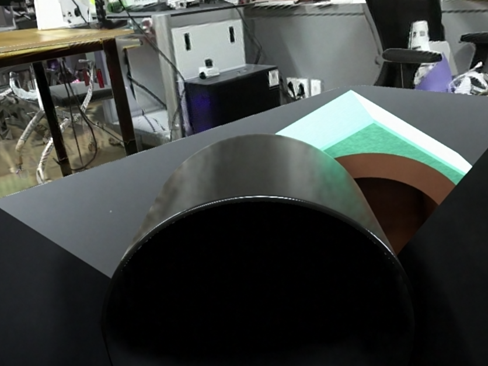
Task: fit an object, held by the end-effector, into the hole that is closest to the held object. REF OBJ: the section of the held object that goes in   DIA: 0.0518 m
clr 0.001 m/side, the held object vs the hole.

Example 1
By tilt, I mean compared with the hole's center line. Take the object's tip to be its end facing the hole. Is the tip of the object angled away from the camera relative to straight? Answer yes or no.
yes

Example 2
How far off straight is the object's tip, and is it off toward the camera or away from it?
2°, away from the camera

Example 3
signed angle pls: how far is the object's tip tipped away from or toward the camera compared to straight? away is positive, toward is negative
+2°

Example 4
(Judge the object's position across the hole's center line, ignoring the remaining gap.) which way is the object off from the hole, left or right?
left

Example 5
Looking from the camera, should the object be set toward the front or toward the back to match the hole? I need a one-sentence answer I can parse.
It should be set toward the back.

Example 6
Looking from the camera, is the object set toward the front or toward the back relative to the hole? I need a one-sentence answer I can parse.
It is set toward the front.

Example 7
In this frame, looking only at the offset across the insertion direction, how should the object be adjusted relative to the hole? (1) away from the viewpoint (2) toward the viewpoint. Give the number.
1
